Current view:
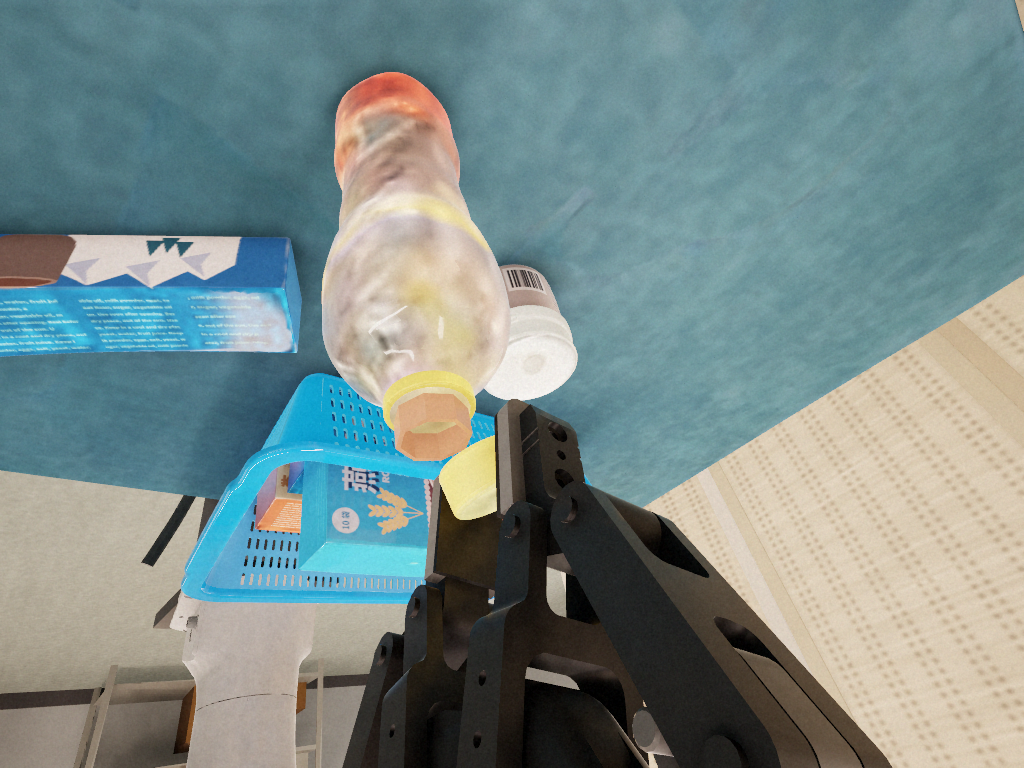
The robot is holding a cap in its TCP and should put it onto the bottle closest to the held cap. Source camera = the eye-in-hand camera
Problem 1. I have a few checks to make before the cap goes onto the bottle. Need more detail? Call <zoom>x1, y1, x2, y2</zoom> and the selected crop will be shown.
<zoom>350, 320, 630, 600</zoom>
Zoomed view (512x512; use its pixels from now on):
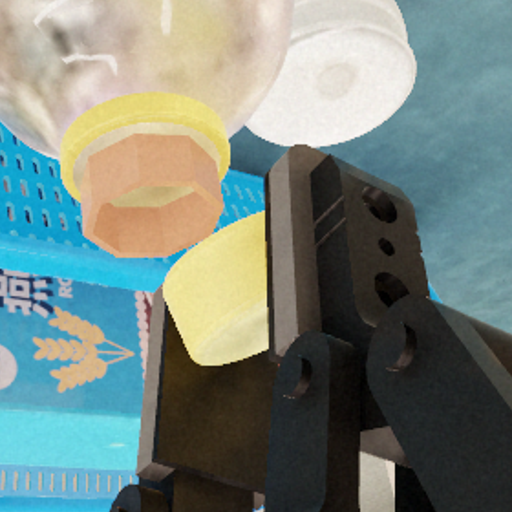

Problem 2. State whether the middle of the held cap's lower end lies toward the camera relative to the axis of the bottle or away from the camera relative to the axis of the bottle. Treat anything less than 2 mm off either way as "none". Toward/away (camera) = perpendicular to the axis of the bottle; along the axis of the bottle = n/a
none

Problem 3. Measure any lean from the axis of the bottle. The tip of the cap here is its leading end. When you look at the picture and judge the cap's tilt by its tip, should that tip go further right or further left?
The tip should go further right.

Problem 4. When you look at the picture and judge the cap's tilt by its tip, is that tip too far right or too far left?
The tip is too far left.

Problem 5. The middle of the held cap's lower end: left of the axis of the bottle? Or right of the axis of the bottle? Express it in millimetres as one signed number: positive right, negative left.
14

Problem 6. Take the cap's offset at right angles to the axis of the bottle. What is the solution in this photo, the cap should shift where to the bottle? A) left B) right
A

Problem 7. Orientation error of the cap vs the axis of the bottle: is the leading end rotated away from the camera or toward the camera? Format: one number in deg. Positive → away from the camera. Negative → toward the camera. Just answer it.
-11

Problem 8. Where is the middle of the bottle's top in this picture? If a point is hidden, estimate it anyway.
(154, 220)

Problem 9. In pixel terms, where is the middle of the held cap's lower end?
(242, 249)

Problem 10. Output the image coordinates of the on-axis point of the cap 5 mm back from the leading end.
(254, 276)

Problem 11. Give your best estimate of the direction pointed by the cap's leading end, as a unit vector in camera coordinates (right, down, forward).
[-0.45, -0.80, 0.41]

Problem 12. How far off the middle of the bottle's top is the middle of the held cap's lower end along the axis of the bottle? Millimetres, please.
9 mm

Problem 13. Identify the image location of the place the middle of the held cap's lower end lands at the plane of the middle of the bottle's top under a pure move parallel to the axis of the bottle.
(233, 205)

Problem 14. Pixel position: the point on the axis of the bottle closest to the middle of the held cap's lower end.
(160, 266)
